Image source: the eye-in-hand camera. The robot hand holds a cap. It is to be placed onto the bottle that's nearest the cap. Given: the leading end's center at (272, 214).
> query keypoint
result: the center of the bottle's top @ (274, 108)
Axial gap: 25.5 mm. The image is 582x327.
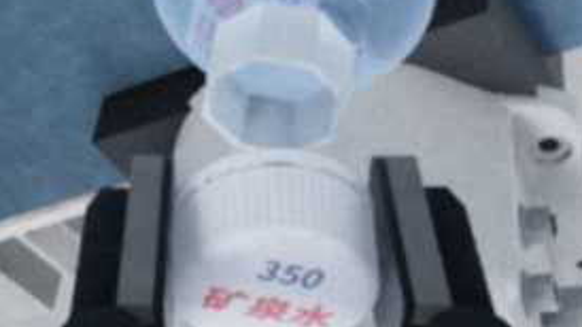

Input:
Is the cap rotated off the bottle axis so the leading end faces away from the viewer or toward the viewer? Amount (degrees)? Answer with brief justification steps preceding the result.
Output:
Leading end at (272, 214)
10 mm back along its center line: (274, 262)
If it were straight, that would be at (265, 263)
The difference has a component of 1.9 px toward the viewer
At about 3.49 px/mm, that's 1.9 / 3.49 = 0.5 mm
Its tail end leans asin(0.5 / 10) = 3° that way, so its leading end points away from the viewer
=> Away, 3 deg
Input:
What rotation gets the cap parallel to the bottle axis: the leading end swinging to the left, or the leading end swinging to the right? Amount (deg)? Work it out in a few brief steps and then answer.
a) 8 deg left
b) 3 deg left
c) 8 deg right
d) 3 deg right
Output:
Leading end at (272, 214)
10 mm back along its center line: (274, 262)
If it were straight, that would be at (265, 263)
The difference has a component of 8.6 px to the right
At about 6.24 px/mm, that's 8.6 / 6.24 = 1.4 mm
Its tail end leans asin(1.4 / 10) = 8° that way, so its leading end points to the left
=> c
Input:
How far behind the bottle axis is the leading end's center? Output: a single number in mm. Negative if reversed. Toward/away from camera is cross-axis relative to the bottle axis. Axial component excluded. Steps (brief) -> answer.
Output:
Leading end at (272, 214), bottle at (274, 108)
Gap along the axis ≈ 25.5 mm
Pushed straight on, it lands at (287, 101)
Its miss has a component of 8.8 px toward the viewer
Scale that way ≈ 3.74 px/mm
Offset = 8.8 / 3.74 = 2.4 mm
=> -2.4
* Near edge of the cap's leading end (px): (281, 146)
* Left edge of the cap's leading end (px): (172, 211)
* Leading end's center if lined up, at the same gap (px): (257, 220)
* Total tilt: 9 deg
